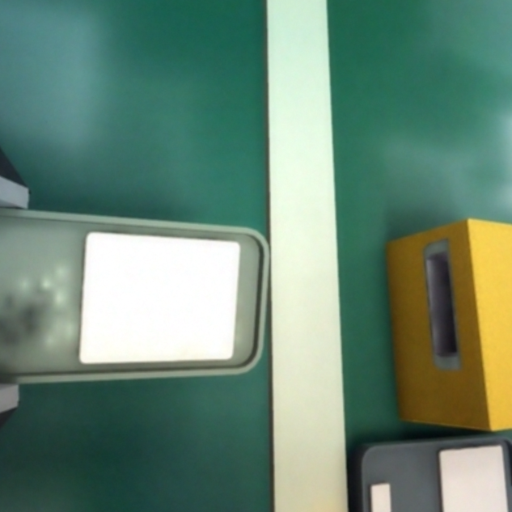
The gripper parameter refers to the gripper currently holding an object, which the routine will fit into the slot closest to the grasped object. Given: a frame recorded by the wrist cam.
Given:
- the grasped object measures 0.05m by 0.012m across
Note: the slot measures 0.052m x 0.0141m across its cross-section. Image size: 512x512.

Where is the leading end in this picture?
(259, 299)
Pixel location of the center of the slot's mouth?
(441, 304)
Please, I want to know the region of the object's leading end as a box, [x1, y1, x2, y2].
[249, 241, 270, 360]
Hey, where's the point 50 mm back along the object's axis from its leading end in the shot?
(116, 296)
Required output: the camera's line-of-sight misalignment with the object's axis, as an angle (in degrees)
65°
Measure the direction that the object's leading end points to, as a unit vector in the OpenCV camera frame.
[0.91, 0.05, 0.41]
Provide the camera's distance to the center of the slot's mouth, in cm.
28.4 cm
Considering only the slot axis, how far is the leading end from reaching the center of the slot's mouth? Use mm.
118.0 mm
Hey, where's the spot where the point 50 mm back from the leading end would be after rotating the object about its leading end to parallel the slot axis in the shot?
(119, 295)
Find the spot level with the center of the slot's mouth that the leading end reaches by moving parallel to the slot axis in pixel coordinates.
(482, 306)
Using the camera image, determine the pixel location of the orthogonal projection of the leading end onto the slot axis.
(229, 297)
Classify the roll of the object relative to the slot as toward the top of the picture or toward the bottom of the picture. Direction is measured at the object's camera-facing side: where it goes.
Down
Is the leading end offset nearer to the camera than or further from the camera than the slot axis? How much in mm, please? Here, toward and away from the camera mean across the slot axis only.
Nearer, 24.5 mm
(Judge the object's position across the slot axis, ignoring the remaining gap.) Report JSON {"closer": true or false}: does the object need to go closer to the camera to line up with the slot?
{"closer": false}
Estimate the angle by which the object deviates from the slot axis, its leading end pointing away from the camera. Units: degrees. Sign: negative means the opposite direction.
-4
